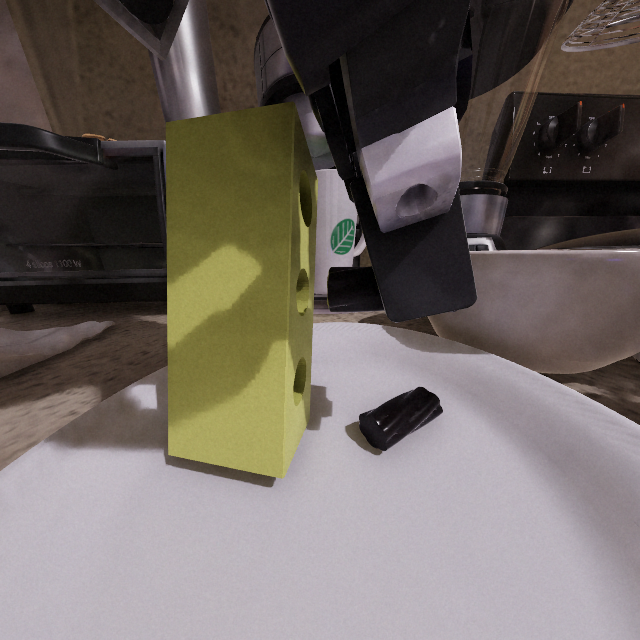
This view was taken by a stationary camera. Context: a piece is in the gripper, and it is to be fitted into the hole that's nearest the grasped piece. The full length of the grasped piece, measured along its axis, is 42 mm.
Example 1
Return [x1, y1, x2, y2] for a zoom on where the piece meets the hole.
[280, 210, 400, 330]
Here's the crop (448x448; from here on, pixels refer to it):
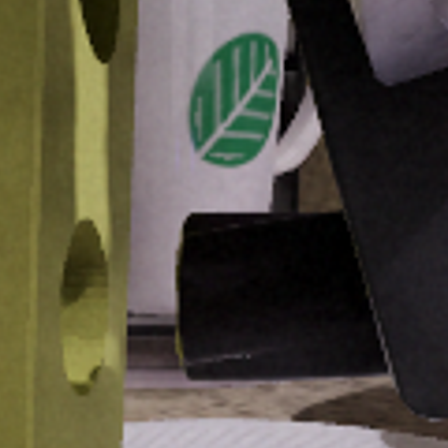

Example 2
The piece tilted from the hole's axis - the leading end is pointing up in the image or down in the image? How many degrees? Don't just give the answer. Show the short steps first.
Leading end at [177, 298]
10 mm back along its center line: [279, 296]
If it were straight, that would be at [279, 300]
The difference has a component of 4.6 px up in the image
At about 10.47 px/mm, that's 4.6 / 10.47 = 0.4 mm
Its back end leans asin(0.4 / 10) = 2° that way, so its leading end points down in the image
Final answer: down, 2°

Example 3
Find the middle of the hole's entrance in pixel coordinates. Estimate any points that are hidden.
[87, 310]

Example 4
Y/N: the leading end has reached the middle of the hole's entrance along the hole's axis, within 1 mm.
no

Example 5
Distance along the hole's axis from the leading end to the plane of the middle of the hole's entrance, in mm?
9.7 mm

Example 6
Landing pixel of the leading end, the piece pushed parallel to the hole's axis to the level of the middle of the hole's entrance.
[84, 296]
